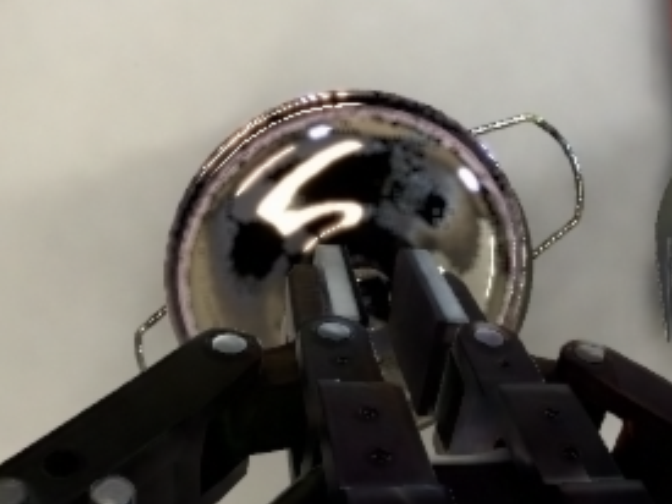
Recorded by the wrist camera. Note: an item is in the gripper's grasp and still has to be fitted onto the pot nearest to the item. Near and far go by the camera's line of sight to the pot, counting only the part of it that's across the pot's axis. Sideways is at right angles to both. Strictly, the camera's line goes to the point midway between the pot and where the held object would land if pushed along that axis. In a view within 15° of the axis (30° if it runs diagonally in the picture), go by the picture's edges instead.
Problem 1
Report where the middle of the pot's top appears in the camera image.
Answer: (360, 287)

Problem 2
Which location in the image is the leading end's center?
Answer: (351, 278)

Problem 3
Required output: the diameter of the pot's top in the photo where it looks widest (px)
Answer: 361 px

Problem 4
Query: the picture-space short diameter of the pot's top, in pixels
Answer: 336 px

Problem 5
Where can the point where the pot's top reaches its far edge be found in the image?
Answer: (415, 434)

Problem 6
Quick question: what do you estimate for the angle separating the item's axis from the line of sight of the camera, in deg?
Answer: 21°

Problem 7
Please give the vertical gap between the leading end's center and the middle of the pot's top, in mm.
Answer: 4.4 mm

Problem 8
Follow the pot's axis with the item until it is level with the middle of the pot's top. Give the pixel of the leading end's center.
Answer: (349, 273)

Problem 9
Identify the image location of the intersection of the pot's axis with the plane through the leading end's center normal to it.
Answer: (363, 293)

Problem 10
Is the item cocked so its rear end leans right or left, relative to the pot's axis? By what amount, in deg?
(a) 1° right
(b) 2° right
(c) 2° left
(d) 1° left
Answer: b

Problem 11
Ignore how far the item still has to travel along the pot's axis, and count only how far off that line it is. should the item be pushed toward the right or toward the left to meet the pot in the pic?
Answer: toward the right

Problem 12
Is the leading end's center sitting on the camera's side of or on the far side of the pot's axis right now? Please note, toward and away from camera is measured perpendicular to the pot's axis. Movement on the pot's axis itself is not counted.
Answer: camera's side

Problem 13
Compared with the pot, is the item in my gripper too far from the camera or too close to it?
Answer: It's too close to the camera.
